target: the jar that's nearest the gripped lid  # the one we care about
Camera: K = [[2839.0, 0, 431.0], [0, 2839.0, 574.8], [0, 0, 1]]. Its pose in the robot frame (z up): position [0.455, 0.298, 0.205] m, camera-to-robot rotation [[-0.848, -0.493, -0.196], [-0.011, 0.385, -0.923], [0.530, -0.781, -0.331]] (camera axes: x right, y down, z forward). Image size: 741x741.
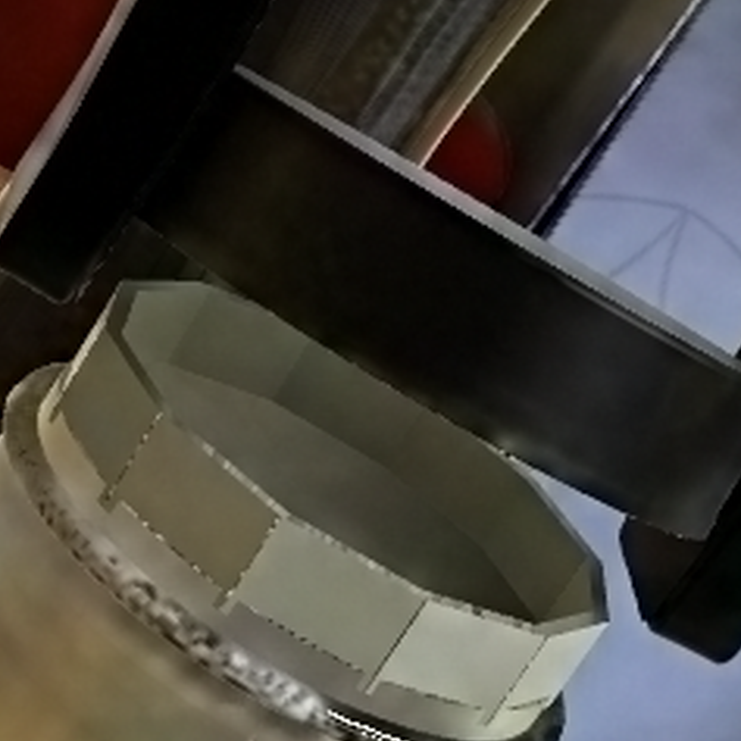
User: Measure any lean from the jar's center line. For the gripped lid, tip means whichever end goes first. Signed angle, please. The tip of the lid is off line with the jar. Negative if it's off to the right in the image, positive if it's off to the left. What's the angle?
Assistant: -3°
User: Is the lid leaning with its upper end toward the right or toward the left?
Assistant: Its upper end is leaning toward the left.
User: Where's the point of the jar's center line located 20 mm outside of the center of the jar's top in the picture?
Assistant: (509, 227)
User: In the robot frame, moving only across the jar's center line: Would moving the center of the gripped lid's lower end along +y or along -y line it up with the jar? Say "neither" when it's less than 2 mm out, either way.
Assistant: neither
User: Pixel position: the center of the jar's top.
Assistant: (364, 448)
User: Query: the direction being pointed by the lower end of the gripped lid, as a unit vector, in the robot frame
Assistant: [-0.02, 0.20, -0.98]
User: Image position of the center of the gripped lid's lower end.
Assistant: (412, 364)
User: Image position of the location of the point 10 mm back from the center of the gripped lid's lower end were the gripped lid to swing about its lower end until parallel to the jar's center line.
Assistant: (485, 253)
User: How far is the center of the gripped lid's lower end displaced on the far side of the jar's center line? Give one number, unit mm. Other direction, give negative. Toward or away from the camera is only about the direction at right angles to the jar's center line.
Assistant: 0.6
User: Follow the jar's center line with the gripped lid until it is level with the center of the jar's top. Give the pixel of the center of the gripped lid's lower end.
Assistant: (360, 443)
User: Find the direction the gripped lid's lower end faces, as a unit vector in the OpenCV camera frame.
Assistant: [-0.50, 0.85, 0.14]
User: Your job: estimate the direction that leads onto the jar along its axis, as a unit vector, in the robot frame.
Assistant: [0.00, 0.00, -1.00]
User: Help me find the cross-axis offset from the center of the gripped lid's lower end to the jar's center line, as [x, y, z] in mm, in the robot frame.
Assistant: [-0.4, 0.7, 0.0]
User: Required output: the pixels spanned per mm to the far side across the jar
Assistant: 4.2
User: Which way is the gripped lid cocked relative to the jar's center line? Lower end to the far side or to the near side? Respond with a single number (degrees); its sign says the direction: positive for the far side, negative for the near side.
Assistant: -11
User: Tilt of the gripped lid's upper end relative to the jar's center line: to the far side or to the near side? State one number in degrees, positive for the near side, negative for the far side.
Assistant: -11
